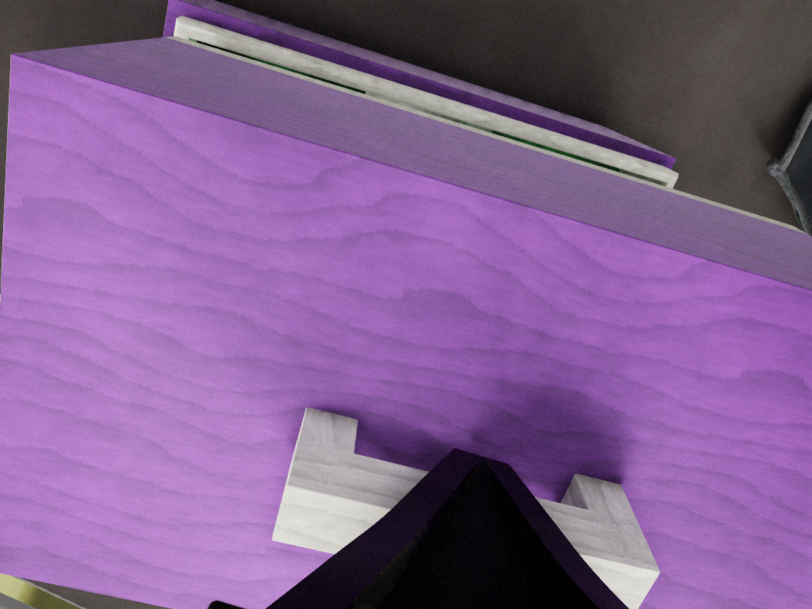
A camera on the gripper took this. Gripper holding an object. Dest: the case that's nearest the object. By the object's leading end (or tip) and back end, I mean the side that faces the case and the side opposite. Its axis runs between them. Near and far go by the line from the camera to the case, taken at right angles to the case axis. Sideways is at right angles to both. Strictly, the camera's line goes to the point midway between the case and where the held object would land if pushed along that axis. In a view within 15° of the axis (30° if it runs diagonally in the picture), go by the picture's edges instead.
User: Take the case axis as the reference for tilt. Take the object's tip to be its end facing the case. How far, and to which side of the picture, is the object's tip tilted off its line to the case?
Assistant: 9° to the right

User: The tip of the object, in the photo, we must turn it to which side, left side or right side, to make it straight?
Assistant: left

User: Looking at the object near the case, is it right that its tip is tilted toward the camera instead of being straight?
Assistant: No

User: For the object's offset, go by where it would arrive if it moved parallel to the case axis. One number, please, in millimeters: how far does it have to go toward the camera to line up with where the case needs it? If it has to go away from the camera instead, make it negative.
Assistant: +7 mm

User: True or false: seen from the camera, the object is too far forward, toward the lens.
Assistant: False
